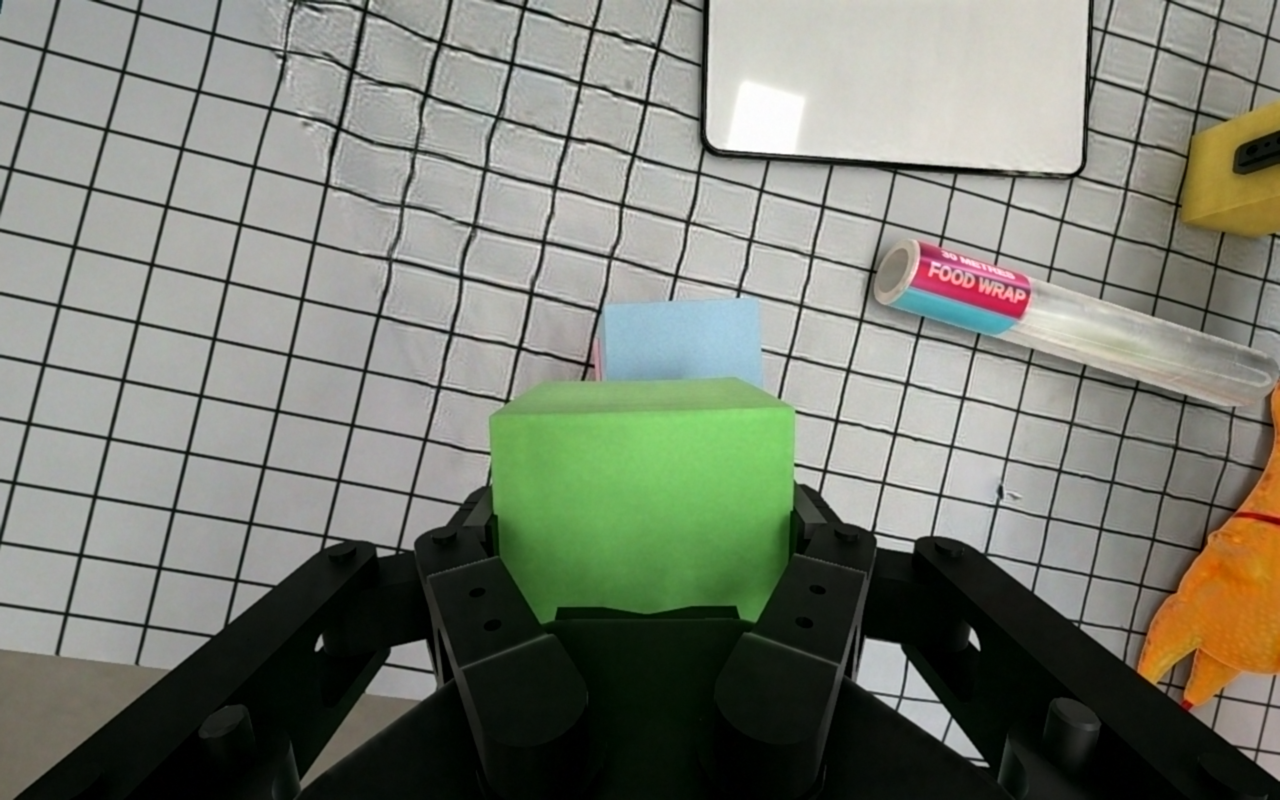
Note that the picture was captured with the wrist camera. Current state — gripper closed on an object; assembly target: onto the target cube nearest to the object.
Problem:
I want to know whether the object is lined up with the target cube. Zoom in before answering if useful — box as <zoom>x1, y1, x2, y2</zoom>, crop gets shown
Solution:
<zoom>300, 210, 880, 790</zoom>
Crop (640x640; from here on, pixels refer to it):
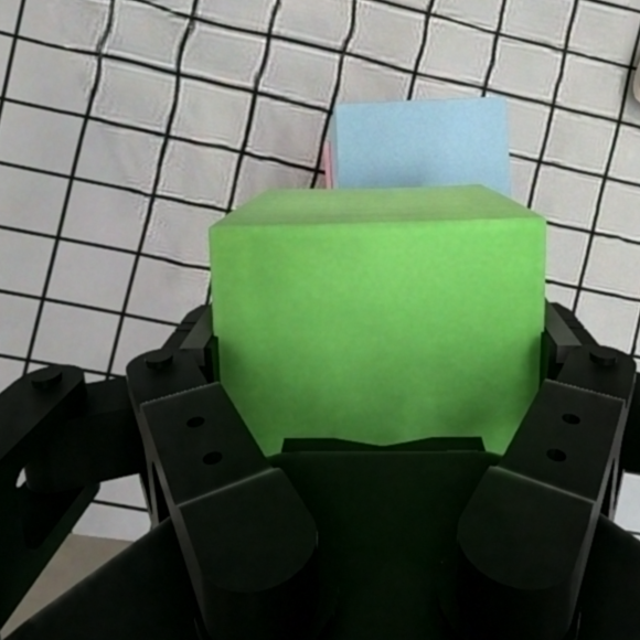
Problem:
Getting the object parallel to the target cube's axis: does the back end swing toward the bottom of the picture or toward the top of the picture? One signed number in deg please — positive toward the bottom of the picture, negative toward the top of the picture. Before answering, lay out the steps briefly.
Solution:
Leading end at (376, 287)
50 mm back along its center line: (379, 343)
If it were straight, that would be at (398, 320)
The difference has a component of 23.1 px toward the bottom of the picture
At about 3.88 px/mm, that's 23.1 / 3.88 = 6.0 mm
Its back end leans asin(6.0 / 50) = 7° that way, so its leading end points toward the top of the picture
Answer: -7
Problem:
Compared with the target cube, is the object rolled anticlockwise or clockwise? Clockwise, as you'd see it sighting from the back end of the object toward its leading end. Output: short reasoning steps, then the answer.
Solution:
Across its leading end, its midline runs from (270, 290) to (481, 284)
Matched to the target cube, that would run from (271, 293) to (481, 281)
So it's rolled about 2° clockwise
Answer: Clockwise
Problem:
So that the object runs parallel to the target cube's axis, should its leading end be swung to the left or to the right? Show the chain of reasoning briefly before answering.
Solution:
Leading end at (376, 287)
50 mm back along its center line: (379, 343)
If it were straight, that would be at (398, 320)
The difference has a component of 18.7 px to the left
At about 3.88 px/mm, that's 18.7 / 3.88 = 4.8 mm
Its back end leans asin(4.8 / 50) = 6° that way, so its leading end points to the right
Answer: Left
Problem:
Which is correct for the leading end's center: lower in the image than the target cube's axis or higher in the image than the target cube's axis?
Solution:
Lower
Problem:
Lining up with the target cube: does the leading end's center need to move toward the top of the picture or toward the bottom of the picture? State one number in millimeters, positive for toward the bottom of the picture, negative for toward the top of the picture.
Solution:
-34.1
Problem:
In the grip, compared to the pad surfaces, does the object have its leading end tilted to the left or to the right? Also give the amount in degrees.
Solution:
1° left
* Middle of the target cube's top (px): (426, 188)
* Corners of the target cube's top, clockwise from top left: (332, 102), (507, 94), (517, 271), (344, 285)
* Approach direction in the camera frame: [-0.11, -0.03, 0.99]
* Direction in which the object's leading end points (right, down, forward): [-0.02, -0.15, 0.99]
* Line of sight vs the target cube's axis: 12°
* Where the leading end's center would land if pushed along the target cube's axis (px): (367, 274)
